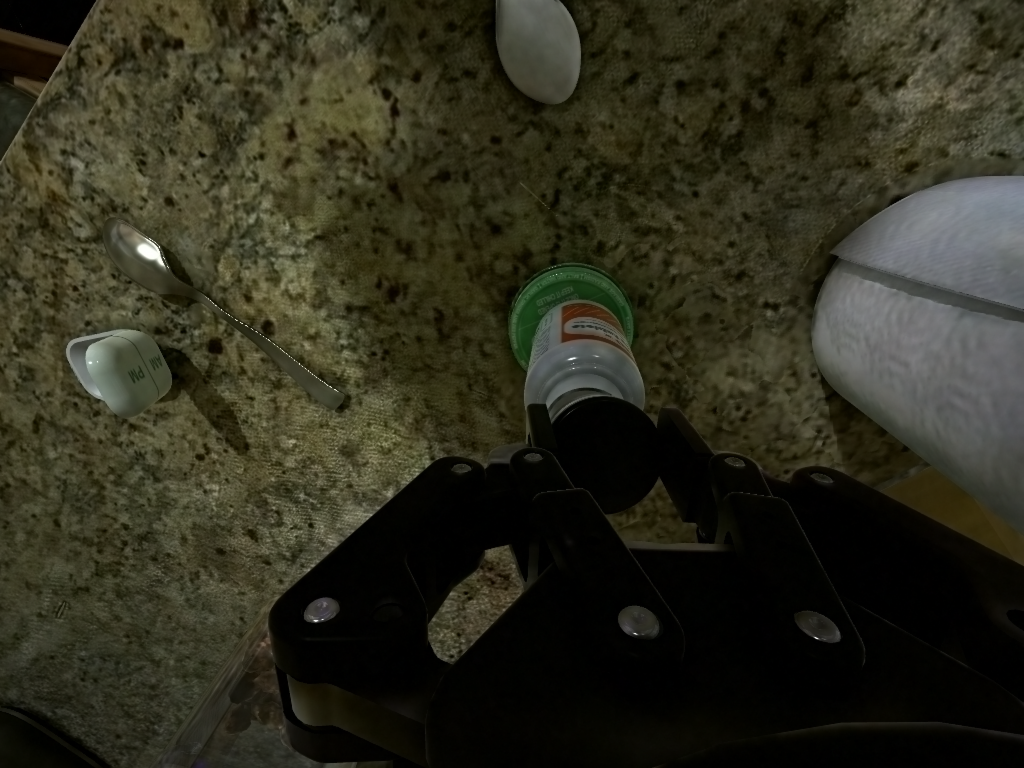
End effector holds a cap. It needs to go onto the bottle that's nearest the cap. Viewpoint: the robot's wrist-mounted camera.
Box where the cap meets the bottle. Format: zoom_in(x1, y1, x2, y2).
zoom_in(510, 370, 680, 540)
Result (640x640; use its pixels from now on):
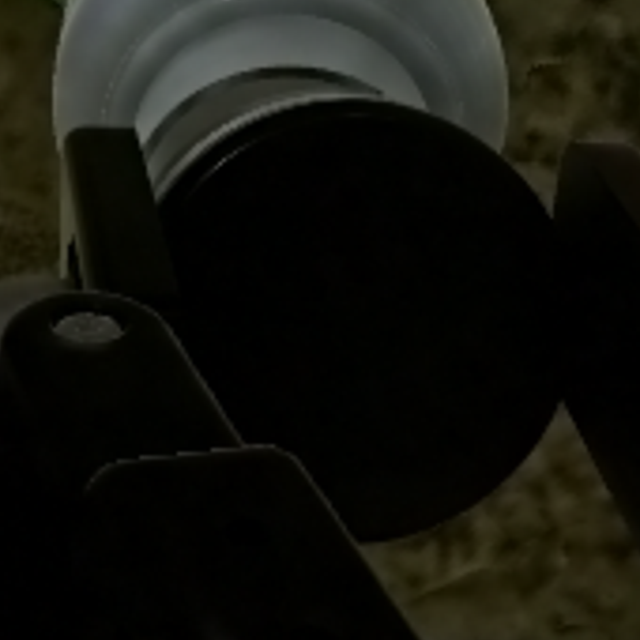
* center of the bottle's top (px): (286, 212)
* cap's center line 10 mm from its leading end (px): (344, 317)
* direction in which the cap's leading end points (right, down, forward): [0.00, -0.06, 1.00]
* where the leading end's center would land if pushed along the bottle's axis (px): (319, 253)
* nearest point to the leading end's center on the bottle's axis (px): (290, 253)

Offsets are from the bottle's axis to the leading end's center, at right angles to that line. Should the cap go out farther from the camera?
No

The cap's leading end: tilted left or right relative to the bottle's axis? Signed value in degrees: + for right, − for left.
-8

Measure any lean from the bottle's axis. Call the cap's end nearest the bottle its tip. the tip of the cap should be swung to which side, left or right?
right

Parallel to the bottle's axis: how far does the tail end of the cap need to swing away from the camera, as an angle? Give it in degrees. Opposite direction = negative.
18
